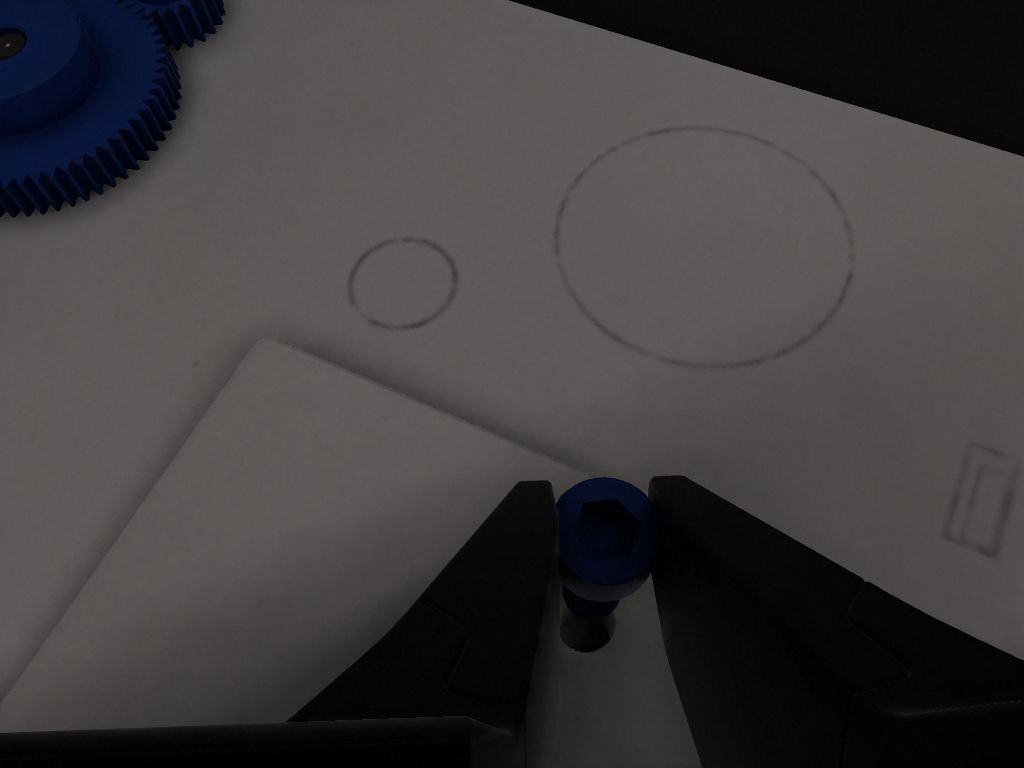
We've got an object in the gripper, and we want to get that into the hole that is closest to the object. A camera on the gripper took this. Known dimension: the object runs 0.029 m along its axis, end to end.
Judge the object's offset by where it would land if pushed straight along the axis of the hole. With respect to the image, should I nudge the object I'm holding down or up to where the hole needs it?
down
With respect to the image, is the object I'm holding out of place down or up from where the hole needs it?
up
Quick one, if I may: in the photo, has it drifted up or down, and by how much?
Up, 1 mm
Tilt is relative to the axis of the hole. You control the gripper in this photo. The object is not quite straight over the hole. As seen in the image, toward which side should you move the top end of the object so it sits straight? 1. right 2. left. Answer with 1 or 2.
2
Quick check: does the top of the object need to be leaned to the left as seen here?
Yes.
